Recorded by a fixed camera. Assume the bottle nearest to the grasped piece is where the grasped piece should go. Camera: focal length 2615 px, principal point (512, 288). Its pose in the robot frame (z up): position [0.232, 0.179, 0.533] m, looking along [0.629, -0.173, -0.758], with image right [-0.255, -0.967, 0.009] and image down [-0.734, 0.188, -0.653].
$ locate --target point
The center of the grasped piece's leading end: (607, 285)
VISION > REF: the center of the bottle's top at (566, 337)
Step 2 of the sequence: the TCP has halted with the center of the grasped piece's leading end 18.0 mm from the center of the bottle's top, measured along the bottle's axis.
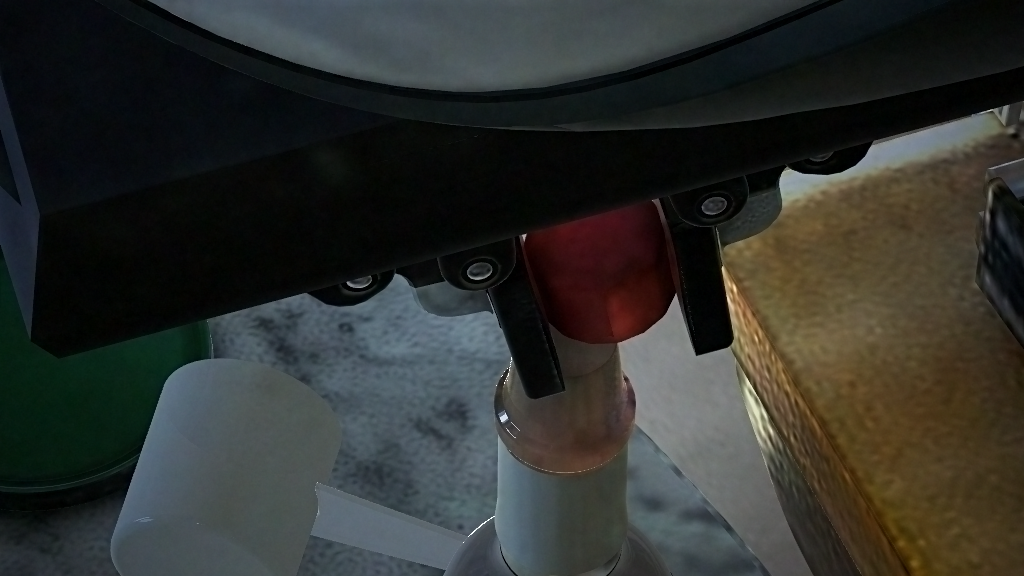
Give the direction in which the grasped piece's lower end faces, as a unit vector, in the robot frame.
[0.01, -0.20, -0.98]

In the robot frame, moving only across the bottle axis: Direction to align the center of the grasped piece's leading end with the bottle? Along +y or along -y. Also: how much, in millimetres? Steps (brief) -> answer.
Move right ≈ -6.7 mm, along [-0.31, -0.95, 0.00]
Move to the far side ≈ 3.0 mm, along [0.95, -0.31, 0.00]
y: -6.7 × -0.95 + 3.0 × -0.31 = 5.4 mm
Answer: +y, 5.4 mm

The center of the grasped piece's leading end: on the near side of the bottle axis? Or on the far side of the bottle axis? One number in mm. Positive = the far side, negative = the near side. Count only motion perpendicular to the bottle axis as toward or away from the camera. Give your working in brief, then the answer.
Lower end at (607, 285), bottle at (566, 337)
Gap along the axis ≈ 18.0 mm
Pushed straight on, it lands at (603, 352)
Its miss has a component of 12.9 px to the near side
Scale that way ≈ 4.36 px/mm
Offset = 12.9 / 4.36 = 3.0 mm
Answer: -3.0

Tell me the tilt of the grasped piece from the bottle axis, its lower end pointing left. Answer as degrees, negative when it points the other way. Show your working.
Lower end at (607, 285)
10 mm back along its center line: (598, 250)
If it were straight, that would be at (609, 246)
The difference has a component of 11.0 px left
At about 5.95 px/mm, that's 11.0 / 5.95 = 1.8 mm
Its rear end leans asin(1.8 / 10) = 10° that way, so its lower end points right
Answer: -10

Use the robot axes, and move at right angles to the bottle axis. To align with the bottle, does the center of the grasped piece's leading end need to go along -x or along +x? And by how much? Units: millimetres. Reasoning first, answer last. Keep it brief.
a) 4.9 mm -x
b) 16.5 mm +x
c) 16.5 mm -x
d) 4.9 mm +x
Move right ≈ -6.7 mm, along [-0.31, -0.95, 0.00]
Move to the far side ≈ 3.0 mm, along [0.95, -0.31, 0.00]
x: -6.7 × -0.31 + 3.0 × 0.95 = 4.9 mm
Answer: d

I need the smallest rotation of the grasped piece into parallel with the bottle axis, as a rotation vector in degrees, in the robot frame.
[11, 1, 0]

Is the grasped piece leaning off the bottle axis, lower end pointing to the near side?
no

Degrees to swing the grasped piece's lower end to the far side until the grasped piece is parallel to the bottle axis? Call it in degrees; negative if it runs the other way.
-4

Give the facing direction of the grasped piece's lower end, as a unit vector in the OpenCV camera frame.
[0.18, 0.59, 0.79]
